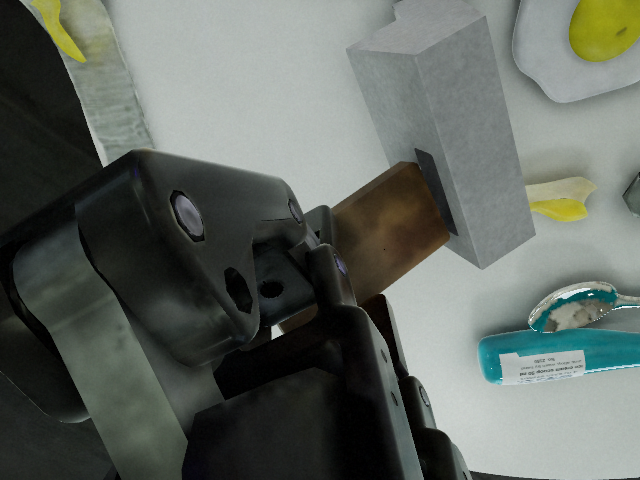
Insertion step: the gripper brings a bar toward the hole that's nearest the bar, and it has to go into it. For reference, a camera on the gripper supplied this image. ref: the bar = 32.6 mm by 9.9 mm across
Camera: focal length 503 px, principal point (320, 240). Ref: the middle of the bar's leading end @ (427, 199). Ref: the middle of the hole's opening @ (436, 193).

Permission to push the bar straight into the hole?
No. Tilt the bar's rear end 4 deg toward the top of the picture and 6 deg to the far side, pivoting on its leading end. Turn it 9 deg clockwise, as seen from its rear end. Shift the bar 0.4 cm to the near side. Then push it straight in.

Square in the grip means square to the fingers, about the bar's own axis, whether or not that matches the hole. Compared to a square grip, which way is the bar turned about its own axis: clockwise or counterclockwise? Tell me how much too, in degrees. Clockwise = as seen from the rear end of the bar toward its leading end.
clockwise, 1 deg
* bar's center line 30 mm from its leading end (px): (361, 247)
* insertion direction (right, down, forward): [0.84, -0.52, 0.14]
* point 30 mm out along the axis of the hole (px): (364, 238)
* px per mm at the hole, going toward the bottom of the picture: 2.9
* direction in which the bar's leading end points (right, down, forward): [0.79, -0.56, 0.24]
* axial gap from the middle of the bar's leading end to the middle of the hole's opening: 0.2 cm
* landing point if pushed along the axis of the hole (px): (432, 196)
